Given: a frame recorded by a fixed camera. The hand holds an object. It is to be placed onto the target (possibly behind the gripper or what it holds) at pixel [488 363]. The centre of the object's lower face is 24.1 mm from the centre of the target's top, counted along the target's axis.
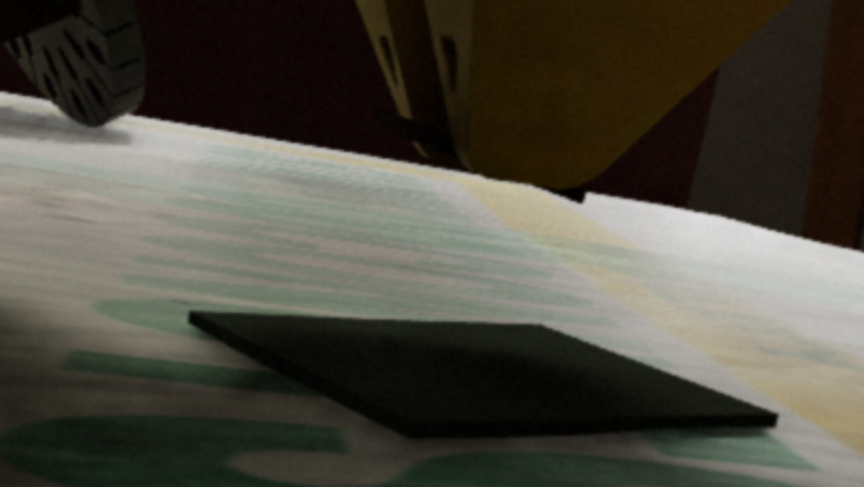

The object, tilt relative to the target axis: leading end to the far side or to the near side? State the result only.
Near side
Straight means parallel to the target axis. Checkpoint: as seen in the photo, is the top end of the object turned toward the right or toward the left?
right
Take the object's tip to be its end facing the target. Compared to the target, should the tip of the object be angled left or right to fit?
Right.
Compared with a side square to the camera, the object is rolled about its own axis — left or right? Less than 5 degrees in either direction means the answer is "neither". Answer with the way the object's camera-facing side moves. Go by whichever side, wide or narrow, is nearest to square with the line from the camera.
Right
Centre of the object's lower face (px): (475, 163)
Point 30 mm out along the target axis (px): (529, 120)
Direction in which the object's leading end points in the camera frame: [-0.35, 0.90, 0.25]
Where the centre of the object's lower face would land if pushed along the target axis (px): (444, 358)
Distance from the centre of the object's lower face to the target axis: 5.8 mm
